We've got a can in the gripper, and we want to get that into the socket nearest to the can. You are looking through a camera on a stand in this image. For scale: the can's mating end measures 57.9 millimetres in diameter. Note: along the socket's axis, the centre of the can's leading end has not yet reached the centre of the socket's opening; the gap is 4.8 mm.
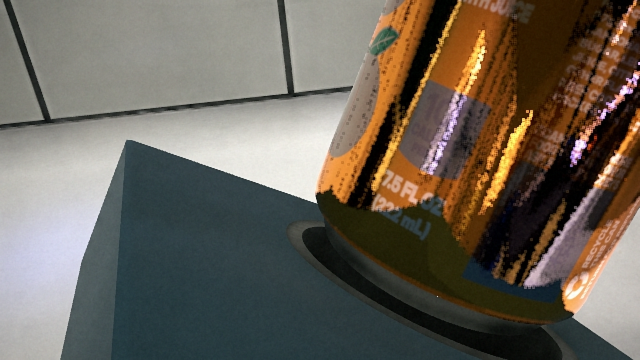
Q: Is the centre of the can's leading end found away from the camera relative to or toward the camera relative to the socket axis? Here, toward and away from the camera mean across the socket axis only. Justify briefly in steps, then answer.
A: Leading end at [430, 265], socket at [428, 286]
Gap along the axis ≈ 4.8 mm
Pushed straight in, it lands at [421, 285]
Its miss has a component of 2.2 px toward the camera
Scale that way ≈ 1.05 px/mm
Offset = 2.2 / 1.05 = 2.1 mm
Final answer: Toward

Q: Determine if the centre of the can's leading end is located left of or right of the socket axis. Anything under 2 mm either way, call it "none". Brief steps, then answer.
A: Leading end at [430, 265], socket at [428, 286]
Gap along the axis ≈ 4.8 mm
Pushed straight in, it lands at [421, 285]
Its miss has a component of 6.6 px left
Scale that way ≈ 4.8 px/mm
Offset = 6.6 / 4.8 = 1.4 mm
Final answer: none

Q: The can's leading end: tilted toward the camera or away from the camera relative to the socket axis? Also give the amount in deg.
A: Away, 9 degrees
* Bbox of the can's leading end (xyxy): [321, 209, 541, 339]
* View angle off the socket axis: 77 degrees
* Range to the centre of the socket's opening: 13.1 cm
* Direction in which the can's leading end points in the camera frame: [-0.35, 0.89, 0.29]
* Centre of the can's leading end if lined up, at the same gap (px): [437, 266]
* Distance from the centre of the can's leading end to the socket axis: 2.5 mm
